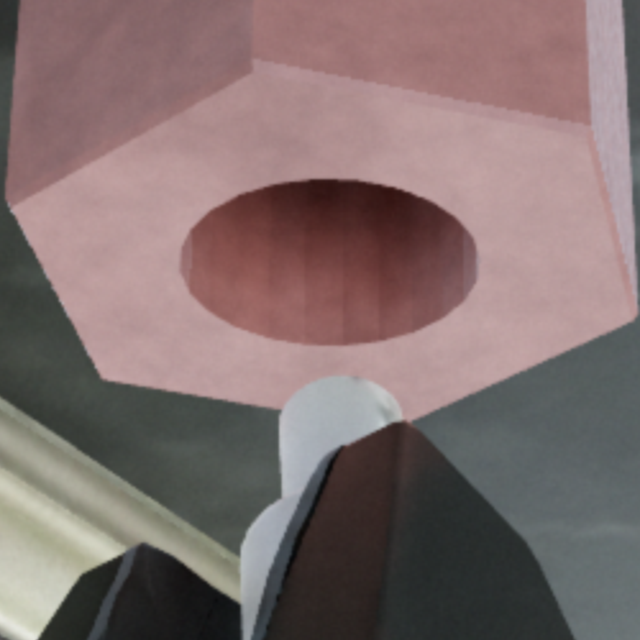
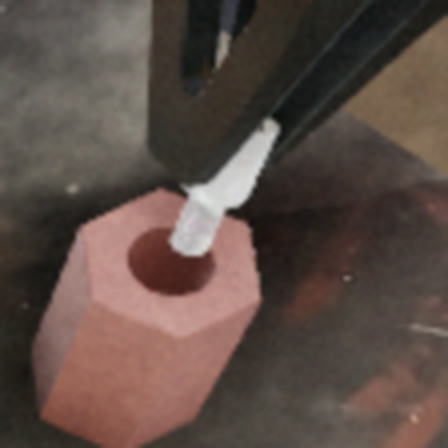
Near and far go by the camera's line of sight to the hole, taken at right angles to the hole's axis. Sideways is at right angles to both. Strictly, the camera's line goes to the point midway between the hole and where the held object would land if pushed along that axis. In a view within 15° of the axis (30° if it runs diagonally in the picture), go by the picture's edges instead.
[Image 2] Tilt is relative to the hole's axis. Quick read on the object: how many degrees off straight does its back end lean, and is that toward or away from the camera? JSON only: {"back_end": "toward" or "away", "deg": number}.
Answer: {"back_end": "away", "deg": 18}
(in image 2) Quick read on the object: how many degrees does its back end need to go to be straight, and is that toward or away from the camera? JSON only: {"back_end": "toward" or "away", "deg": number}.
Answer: {"back_end": "toward", "deg": 18}
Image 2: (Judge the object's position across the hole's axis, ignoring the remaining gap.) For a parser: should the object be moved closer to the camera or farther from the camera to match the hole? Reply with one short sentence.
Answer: It should be moved farther from the camera.
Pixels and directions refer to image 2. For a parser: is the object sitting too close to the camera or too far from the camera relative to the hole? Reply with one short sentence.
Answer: It is too close to the camera.
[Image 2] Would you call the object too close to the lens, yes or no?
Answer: Yes
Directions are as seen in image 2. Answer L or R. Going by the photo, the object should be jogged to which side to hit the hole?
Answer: L
